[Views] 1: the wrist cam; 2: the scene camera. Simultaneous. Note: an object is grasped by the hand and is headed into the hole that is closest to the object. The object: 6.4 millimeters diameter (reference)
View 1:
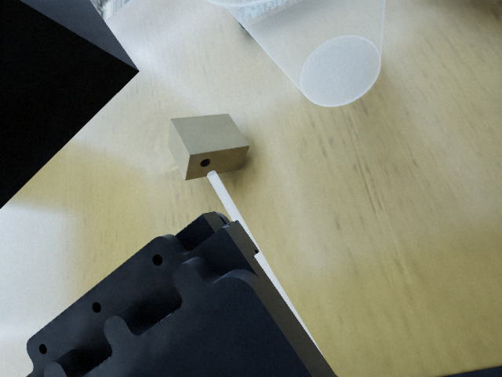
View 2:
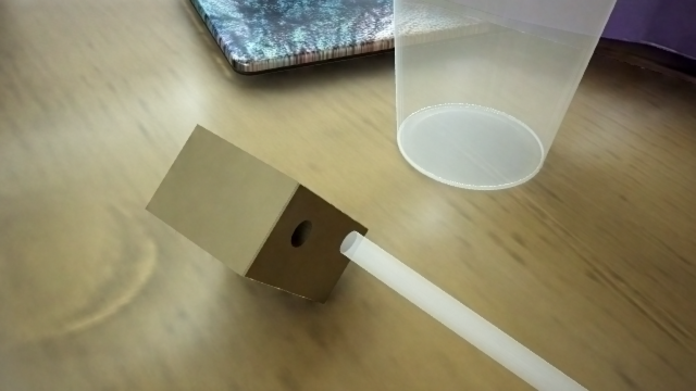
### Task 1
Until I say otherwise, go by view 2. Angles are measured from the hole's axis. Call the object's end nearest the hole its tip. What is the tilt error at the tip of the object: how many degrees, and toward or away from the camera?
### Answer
3° toward the camera
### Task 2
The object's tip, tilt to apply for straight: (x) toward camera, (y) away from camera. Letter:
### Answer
y
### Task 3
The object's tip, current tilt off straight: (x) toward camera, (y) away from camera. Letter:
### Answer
x
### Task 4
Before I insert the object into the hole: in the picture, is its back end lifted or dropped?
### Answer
Dropped
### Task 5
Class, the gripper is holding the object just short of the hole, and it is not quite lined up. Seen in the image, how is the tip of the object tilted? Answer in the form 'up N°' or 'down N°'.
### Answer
up 3°
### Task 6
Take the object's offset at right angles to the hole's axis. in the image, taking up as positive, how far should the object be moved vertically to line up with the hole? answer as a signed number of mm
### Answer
-4.5 mm
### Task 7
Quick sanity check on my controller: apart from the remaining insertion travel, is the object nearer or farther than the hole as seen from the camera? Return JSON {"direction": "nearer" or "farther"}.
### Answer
{"direction": "nearer"}
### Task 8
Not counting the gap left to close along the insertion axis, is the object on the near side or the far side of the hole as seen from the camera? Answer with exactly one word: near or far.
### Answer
near
